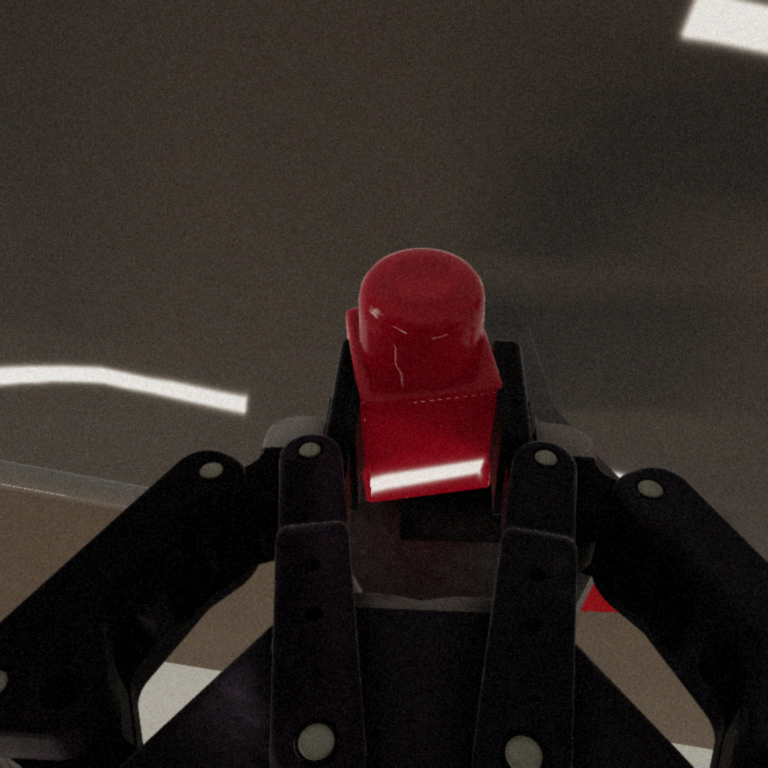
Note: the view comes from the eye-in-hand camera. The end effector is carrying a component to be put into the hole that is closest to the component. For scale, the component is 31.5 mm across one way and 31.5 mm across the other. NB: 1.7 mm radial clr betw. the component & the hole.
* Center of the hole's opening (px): (464,485)
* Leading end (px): (418,445)
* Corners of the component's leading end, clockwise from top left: (353,407), (465,394), (491,487), (366,503)
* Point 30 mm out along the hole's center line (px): (472,416)
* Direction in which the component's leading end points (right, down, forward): [0.02, 0.67, 0.74]
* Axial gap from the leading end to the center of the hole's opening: 15 mm
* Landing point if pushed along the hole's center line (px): (418,477)
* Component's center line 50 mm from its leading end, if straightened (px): (422,302)
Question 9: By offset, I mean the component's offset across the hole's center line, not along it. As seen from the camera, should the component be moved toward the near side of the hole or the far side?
near
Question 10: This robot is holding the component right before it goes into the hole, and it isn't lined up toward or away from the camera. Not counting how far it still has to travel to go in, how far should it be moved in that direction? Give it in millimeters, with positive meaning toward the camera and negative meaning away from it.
+1 mm
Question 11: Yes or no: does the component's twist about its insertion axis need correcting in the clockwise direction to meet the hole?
Yes
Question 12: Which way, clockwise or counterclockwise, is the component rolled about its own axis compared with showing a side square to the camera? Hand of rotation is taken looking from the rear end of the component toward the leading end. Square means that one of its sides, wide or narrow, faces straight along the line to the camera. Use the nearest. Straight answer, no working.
Counterclockwise
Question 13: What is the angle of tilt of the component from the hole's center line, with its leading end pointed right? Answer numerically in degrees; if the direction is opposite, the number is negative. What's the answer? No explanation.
0
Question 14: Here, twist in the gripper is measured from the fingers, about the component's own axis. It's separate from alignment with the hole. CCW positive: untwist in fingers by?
-11°
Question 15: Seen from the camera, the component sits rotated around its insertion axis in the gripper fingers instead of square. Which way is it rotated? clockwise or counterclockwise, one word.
counterclockwise
